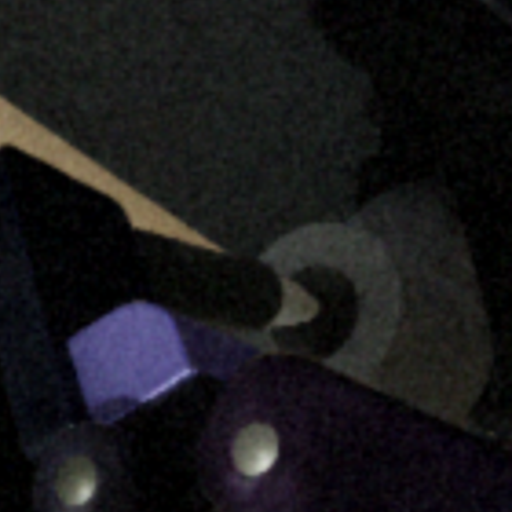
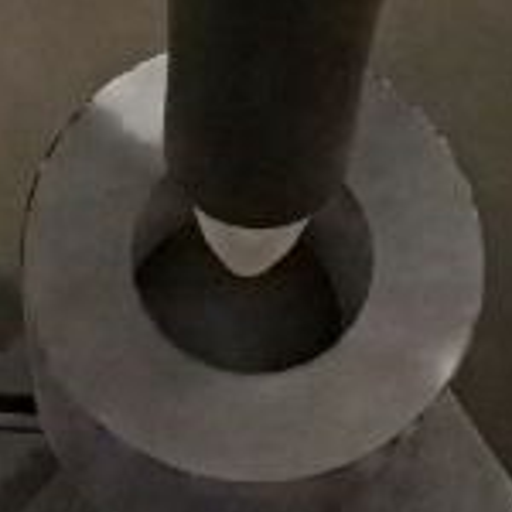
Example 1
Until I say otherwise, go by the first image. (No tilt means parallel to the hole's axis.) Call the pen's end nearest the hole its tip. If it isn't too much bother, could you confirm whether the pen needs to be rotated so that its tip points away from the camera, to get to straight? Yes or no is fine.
No
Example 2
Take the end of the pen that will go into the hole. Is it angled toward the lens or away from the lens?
Away from the lens
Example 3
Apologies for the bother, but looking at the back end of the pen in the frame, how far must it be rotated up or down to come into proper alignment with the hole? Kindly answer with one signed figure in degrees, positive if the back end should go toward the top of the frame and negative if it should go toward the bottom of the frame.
+6°
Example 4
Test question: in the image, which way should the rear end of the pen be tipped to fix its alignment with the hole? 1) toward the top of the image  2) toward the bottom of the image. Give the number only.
1
